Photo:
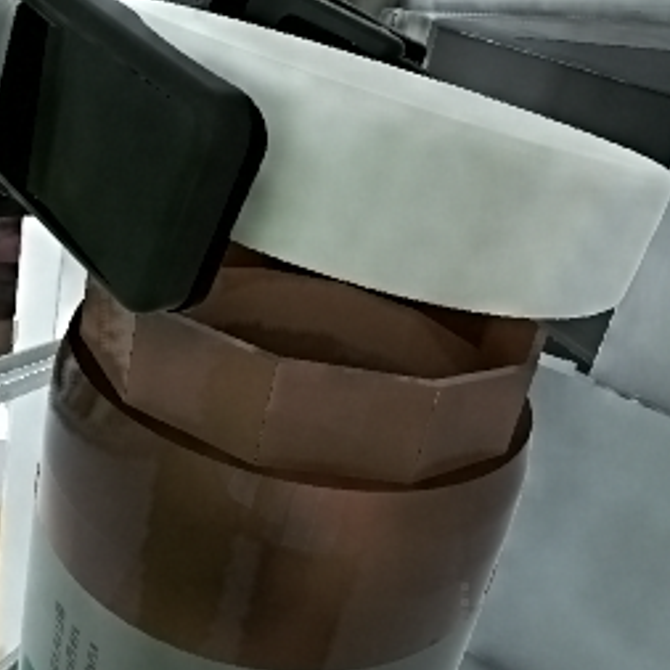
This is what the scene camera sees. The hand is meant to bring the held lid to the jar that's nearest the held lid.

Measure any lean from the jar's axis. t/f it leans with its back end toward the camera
true

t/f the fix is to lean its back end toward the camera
false

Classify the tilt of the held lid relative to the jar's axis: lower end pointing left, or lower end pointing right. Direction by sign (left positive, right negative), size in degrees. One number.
3

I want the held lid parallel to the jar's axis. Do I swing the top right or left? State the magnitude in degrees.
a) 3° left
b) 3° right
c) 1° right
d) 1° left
a

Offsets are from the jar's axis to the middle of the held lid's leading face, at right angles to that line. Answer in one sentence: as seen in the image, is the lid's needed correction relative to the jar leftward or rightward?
Its needed correction is leftward.

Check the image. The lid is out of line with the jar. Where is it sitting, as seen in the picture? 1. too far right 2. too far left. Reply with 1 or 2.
1

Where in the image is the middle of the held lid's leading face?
[363, 190]

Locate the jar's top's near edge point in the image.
[301, 367]

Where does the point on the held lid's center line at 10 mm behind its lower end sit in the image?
[385, 121]

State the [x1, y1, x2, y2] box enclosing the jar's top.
[94, 202, 546, 384]

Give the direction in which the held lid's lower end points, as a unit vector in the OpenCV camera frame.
[-0.29, 0.89, 0.35]

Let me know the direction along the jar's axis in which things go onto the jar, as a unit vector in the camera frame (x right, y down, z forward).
[-0.23, 0.92, 0.31]

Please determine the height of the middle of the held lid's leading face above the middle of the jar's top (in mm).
13.2 mm

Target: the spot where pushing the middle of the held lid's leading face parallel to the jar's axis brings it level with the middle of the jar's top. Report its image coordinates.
[342, 276]

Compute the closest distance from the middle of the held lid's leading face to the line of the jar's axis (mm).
2.6 mm
